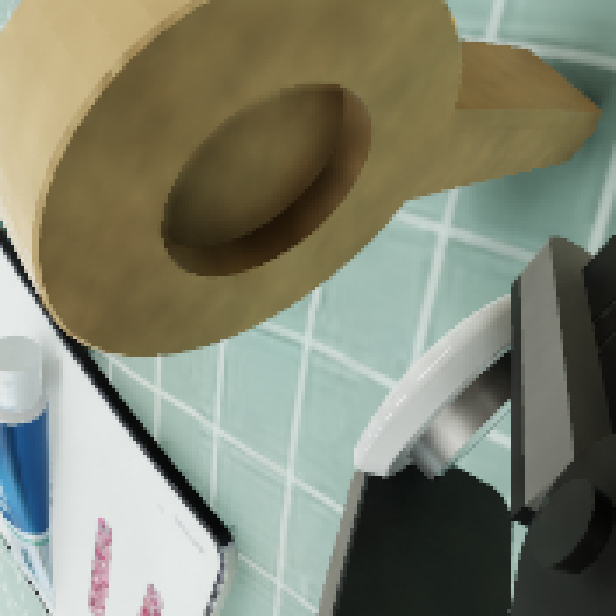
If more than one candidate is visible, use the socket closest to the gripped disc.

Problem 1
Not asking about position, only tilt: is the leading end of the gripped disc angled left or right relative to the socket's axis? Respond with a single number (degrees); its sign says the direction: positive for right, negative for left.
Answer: -3.3
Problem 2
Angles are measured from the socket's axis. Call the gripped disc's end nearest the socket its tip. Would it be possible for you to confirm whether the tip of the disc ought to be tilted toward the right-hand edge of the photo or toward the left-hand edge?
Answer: It ought to be tilted toward the right-hand edge.
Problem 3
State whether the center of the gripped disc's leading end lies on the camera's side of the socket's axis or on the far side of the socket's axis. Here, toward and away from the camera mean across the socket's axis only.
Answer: Far side
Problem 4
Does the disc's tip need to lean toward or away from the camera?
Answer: It needs to lean away from the camera.
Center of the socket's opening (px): (272, 186)
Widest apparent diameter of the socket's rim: 247 px
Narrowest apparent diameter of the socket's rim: 142 px
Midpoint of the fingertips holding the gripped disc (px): (512, 433)
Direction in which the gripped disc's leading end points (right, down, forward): [-0.69, -0.71, 0.11]
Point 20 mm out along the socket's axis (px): (363, 292)
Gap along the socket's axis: 30.1 mm
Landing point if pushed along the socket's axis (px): (286, 196)
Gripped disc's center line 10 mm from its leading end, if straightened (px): (483, 422)
